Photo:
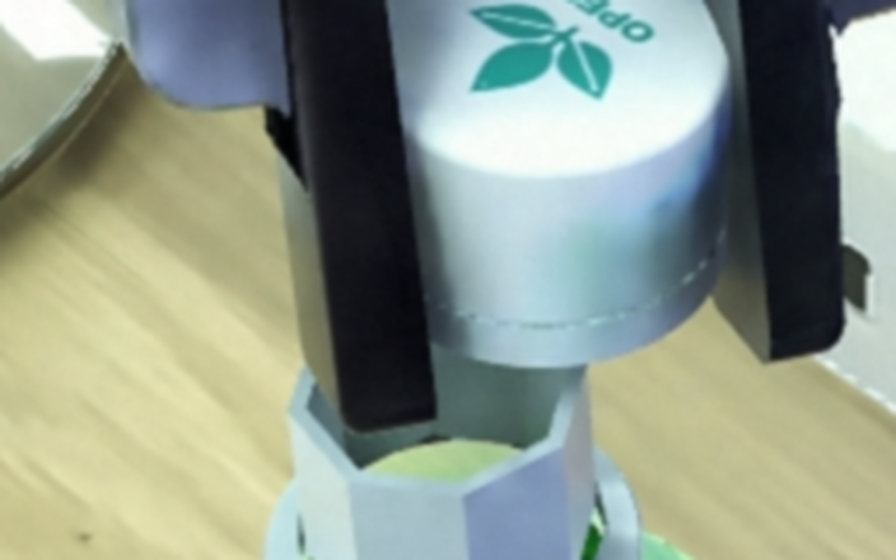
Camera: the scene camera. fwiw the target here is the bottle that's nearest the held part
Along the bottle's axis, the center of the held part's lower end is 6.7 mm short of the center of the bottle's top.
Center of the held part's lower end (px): (544, 244)
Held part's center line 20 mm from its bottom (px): (544, 54)
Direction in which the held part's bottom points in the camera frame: [-0.04, 0.72, 0.70]
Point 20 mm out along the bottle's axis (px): (420, 208)
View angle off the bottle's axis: 43.9°
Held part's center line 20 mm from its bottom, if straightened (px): (532, 60)
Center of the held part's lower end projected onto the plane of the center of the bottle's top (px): (548, 302)
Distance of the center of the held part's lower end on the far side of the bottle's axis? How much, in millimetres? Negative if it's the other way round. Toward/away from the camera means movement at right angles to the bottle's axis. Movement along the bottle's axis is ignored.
+9
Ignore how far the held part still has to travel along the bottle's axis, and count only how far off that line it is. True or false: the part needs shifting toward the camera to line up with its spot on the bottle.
True
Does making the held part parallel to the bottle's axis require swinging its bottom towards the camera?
No
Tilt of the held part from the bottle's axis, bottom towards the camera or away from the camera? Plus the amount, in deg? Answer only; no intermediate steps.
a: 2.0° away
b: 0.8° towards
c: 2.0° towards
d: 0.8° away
c
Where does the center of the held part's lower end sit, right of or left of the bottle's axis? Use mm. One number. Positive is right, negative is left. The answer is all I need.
+10
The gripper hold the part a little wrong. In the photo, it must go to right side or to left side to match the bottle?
Left side
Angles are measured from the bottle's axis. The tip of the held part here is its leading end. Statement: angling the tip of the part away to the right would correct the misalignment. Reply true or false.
true
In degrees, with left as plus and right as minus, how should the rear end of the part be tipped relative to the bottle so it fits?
+2.9°
